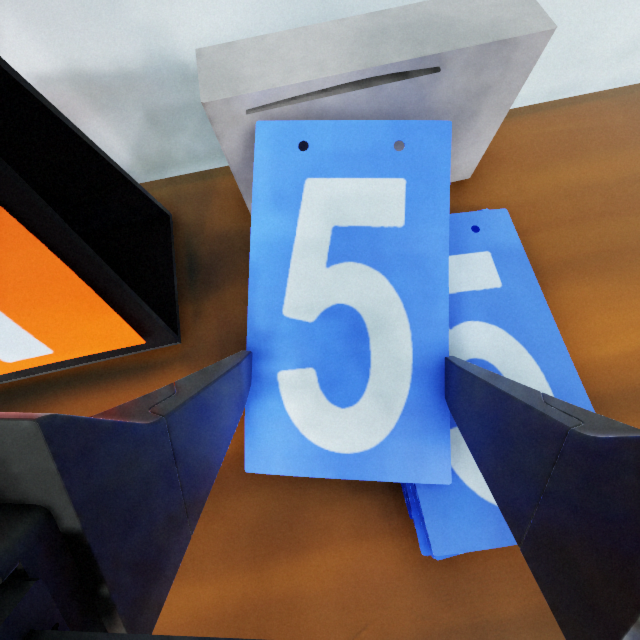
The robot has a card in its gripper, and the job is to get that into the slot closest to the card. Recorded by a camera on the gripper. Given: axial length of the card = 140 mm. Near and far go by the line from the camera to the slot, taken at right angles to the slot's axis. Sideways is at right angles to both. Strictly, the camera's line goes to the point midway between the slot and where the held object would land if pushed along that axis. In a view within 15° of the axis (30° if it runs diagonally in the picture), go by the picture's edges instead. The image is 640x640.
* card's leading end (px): (351, 118)
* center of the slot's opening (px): (343, 88)
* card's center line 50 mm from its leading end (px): (349, 241)
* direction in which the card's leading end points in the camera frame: [0.02, -1.00, 0.05]
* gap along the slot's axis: 13 mm
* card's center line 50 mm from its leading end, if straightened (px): (386, 220)
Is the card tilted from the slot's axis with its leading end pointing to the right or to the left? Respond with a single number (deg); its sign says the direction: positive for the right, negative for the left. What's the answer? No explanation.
18.0
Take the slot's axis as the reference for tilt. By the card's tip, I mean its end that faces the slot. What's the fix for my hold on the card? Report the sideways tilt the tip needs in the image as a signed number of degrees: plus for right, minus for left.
-18.0°
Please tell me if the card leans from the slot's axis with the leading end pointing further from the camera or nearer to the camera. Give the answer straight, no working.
nearer
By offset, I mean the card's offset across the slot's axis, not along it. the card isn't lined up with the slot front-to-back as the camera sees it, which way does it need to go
forward, toward the camera
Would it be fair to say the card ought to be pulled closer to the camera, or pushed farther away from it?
pulled
